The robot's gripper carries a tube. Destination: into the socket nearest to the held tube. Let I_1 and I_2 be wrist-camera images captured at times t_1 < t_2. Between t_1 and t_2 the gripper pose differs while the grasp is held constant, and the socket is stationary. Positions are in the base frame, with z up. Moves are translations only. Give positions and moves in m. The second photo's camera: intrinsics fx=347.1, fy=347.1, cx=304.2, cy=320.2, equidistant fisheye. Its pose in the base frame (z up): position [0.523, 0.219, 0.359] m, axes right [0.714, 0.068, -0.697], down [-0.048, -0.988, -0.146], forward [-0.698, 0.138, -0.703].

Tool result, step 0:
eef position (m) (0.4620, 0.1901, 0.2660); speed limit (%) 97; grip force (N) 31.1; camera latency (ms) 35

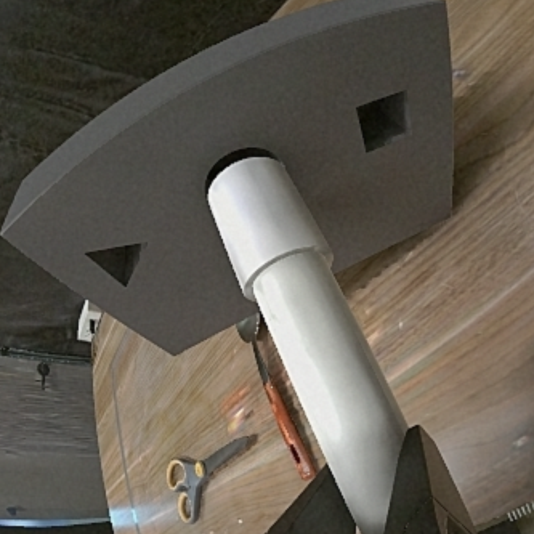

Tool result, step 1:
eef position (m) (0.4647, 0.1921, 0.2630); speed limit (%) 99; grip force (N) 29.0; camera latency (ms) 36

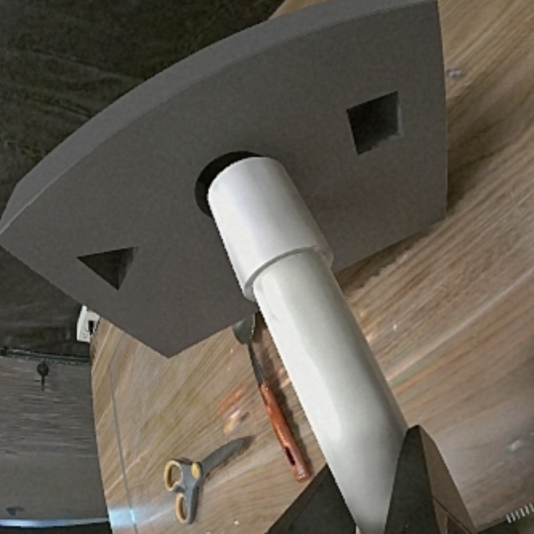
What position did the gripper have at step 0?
(0.4620, 0.1901, 0.2660)

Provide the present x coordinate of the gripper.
0.4647 m
